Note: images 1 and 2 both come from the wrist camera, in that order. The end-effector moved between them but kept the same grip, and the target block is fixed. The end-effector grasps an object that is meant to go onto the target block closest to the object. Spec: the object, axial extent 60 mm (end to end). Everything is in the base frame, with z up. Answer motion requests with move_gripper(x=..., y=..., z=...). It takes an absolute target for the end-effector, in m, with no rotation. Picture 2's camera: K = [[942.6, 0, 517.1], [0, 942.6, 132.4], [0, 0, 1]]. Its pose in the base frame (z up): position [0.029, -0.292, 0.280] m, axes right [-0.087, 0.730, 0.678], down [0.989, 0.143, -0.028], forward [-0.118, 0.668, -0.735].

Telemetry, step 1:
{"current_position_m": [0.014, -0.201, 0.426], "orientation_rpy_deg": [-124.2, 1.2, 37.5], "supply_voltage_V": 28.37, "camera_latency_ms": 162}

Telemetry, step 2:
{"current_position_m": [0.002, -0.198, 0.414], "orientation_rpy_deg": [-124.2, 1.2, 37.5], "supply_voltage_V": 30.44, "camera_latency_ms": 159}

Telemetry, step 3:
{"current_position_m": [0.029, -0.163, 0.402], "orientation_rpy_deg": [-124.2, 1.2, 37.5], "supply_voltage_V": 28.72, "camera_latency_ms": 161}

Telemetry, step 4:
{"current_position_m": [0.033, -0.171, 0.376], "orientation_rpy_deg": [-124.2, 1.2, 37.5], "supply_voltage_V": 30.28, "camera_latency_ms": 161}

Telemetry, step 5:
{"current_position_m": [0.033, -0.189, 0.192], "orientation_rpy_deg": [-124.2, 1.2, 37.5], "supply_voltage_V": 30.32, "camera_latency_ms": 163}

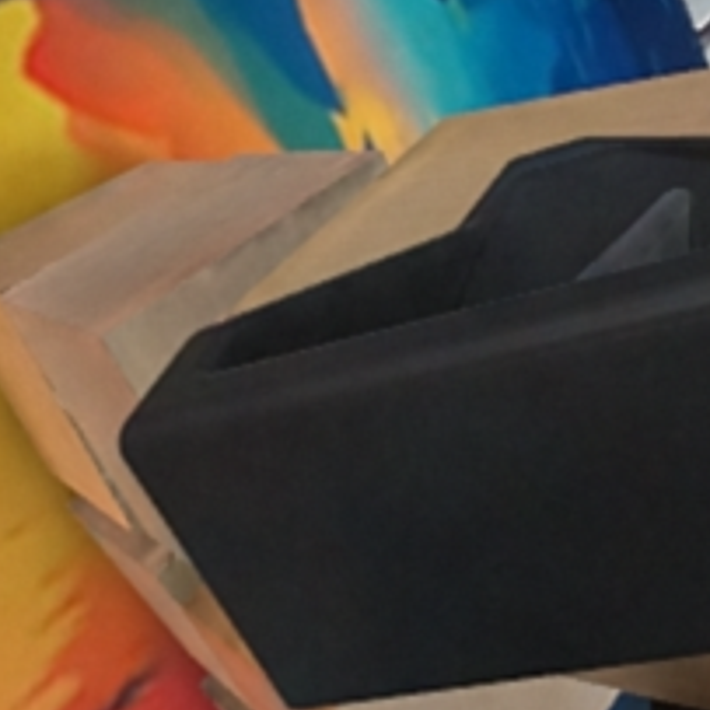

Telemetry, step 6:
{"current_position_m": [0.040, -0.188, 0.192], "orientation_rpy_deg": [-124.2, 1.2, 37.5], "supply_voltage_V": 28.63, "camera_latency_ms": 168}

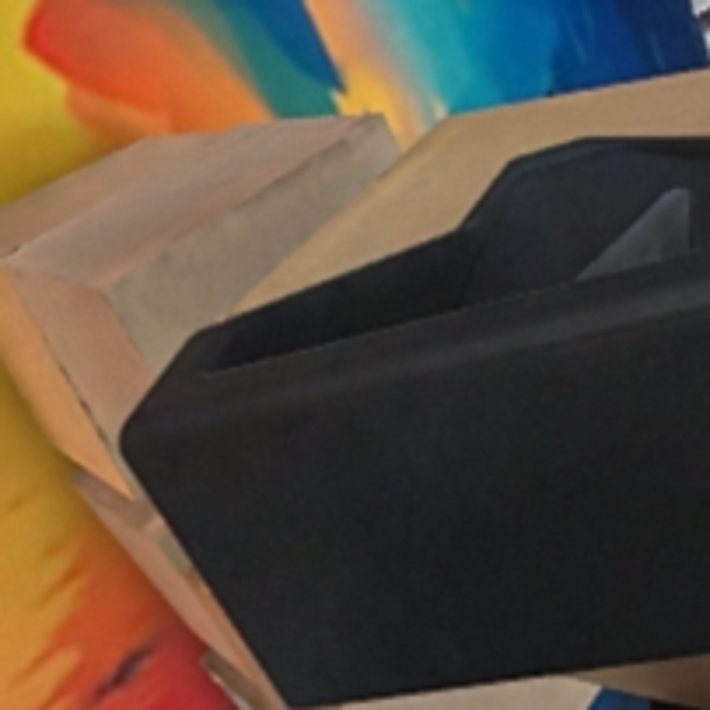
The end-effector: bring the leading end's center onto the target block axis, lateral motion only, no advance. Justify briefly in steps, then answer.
Now at [0.040, -0.188, 0.192]
Move by [0.000, -0.002, 0.000]
x: 0.040 + 0.000 = 0.040
y: -0.188 - 0.002 = -0.190
z: 0.192 + 0.000 = 0.192
=> move_gripper(x=0.040, y=-0.190, z=0.192)
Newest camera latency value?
168 ms
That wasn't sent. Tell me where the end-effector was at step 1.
[0.014, -0.201, 0.426]
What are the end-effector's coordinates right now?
[0.040, -0.188, 0.192]
